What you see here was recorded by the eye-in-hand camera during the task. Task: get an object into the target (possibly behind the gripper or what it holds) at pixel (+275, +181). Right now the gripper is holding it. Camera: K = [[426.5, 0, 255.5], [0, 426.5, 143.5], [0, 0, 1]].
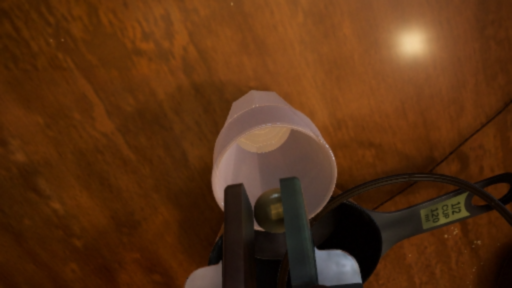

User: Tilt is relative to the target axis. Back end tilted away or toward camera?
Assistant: toward

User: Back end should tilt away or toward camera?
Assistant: away

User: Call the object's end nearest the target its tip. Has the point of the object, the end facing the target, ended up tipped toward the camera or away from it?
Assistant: Away from it

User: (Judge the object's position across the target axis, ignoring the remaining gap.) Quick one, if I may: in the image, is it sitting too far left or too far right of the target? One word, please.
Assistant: left

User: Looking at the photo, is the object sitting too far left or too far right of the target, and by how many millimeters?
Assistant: Too far left, 2 mm

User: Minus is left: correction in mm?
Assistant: 2 mm
